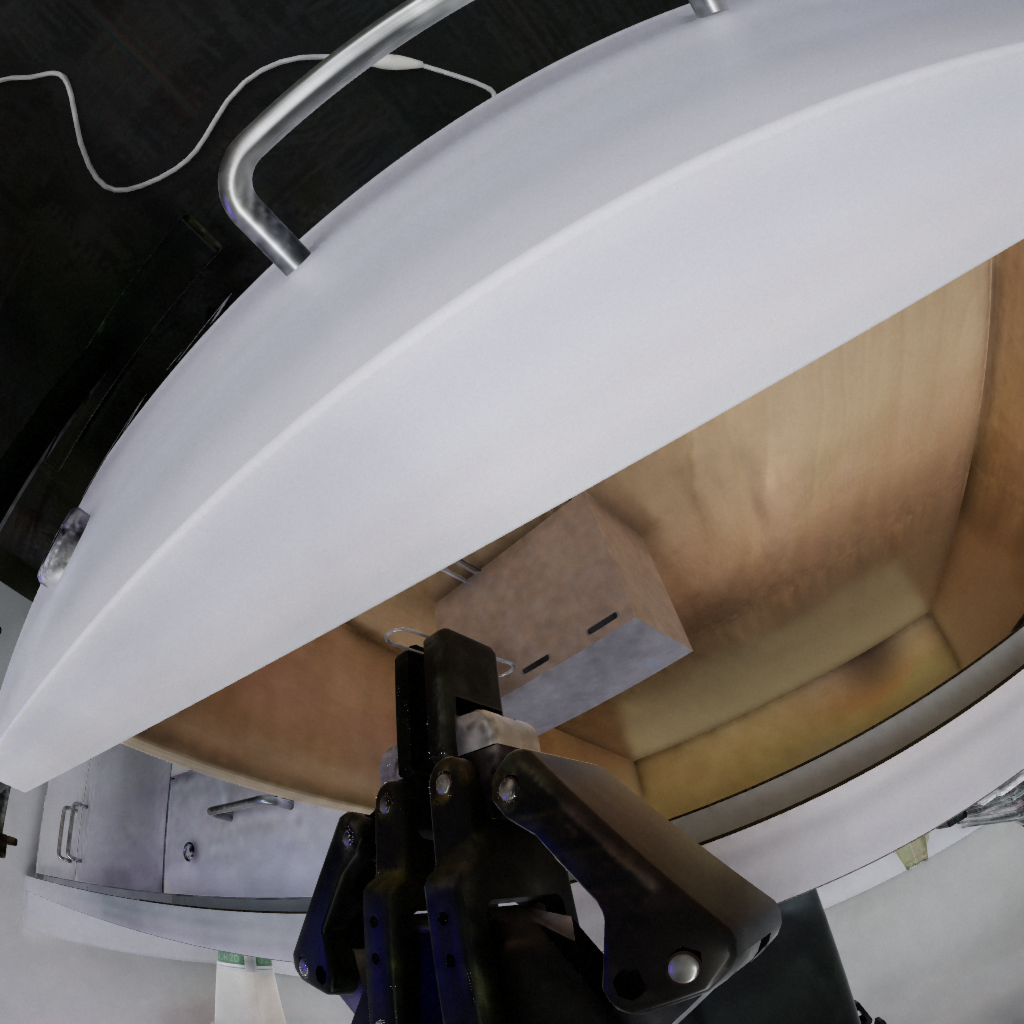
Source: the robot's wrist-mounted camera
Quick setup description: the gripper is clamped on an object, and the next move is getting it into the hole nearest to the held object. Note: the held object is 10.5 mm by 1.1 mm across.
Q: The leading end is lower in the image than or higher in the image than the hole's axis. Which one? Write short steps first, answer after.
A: Leading end at x=509, y=672, hole at x=535, y=664
Gap along the axis ≈ 9.9 mm
Pushed straight in, it lands at x=529, y=679
Its miss has a component of 16.0 px down in the image
Scale that way ≈ 2.95 px/mm
Offset = 16.0 / 2.95 = 5.4 mm
So: lower
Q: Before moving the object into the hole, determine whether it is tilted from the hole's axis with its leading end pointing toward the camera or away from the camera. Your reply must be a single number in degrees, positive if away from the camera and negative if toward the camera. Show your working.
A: Leading end at x=509, y=672
30 mm back along its center line: x=440, y=651
If it were straight, that would be at x=439, y=647
The difference has a component of 2.4 px toward the camera
At about 2.09 px/mm, that's 2.4 / 2.09 = 1.1 mm
Its tail end leans asin(1.1 / 30) = 2° that way, so its leading end points away from the camera
So: 2
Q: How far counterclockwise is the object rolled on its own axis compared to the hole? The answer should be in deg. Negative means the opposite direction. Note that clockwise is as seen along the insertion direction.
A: 0
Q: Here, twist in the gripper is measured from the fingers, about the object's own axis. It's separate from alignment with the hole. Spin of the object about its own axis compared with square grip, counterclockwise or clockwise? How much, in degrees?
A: 2 deg counterclockwise
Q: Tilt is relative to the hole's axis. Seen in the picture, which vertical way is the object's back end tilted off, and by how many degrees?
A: Down, 2°
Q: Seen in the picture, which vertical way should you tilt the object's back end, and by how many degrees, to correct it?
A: Up, 2°
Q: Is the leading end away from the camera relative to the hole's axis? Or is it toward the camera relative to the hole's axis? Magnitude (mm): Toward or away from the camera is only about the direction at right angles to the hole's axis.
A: 0.2 mm away
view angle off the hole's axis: 43 deg
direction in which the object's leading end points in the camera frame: [0.66, 0.41, 0.64]
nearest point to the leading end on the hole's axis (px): x=516, y=657
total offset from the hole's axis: 5.4 mm
